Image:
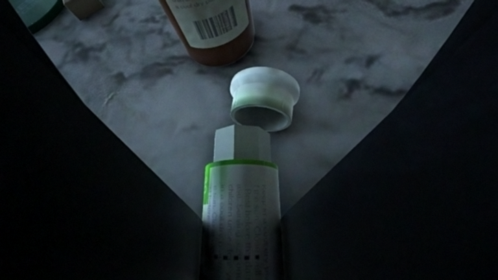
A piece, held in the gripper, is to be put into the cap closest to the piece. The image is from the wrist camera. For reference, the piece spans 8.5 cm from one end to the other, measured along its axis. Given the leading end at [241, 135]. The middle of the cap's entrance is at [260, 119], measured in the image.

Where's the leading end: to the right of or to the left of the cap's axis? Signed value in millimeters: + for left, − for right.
7.2
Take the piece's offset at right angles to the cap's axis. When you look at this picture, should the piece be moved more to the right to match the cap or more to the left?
right
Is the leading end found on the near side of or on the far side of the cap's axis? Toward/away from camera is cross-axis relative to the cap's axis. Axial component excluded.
Near side
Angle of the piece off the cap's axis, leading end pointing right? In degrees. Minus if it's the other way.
-9
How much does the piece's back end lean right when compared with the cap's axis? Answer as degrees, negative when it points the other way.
9
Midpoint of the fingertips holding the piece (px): [238, 236]
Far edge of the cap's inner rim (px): [258, 129]
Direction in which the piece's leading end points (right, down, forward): [-0.01, -0.94, 0.34]
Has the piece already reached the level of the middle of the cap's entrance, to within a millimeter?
No
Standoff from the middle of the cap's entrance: 11.6 mm
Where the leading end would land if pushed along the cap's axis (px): [245, 111]
